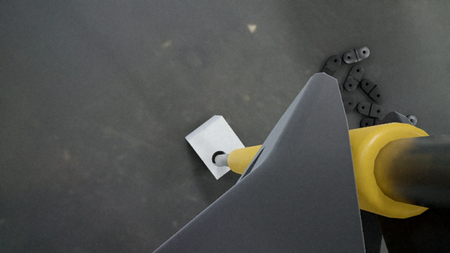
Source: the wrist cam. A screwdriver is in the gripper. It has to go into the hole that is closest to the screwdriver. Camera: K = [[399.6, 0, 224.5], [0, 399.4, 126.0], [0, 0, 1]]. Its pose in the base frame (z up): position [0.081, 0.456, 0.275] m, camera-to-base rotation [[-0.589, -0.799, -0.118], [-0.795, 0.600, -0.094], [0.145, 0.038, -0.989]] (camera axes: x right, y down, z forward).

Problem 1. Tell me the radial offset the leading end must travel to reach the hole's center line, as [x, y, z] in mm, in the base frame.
[0.2, -0.5, 0.0]
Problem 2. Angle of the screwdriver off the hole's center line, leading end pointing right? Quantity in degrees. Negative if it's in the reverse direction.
3
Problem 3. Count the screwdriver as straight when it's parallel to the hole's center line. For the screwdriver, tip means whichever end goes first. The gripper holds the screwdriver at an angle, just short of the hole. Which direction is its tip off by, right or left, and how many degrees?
Right, 3 degrees
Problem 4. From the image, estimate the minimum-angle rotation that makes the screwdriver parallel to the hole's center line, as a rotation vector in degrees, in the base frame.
[-2, -7, 0]
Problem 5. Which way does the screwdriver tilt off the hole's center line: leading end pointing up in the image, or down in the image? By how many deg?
Down, 7 degrees
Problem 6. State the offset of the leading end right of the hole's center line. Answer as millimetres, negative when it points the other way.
-0.2
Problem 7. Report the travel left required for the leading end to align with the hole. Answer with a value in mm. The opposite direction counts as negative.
-0.2
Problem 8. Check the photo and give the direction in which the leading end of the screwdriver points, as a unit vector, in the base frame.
[-0.12, 0.03, -0.99]
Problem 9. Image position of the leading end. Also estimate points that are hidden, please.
(219, 159)
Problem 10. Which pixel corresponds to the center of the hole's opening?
(219, 158)
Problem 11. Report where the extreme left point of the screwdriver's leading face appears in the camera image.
(214, 159)
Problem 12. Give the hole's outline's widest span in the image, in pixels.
16 px
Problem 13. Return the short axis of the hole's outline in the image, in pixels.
16 px
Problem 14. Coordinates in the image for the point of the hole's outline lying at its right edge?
(228, 158)
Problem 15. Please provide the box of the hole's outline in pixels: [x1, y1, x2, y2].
[211, 150, 227, 166]
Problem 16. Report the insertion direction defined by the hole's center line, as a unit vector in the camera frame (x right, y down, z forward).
[-0.15, -0.04, 0.99]
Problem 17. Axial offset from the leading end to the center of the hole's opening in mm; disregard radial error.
Hard to tell when looking along the axis: about 0 to 15 mm. A side view would help.
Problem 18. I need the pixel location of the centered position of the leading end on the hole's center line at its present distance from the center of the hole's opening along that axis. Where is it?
(220, 159)
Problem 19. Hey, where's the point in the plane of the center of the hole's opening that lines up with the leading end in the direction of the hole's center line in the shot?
(219, 159)
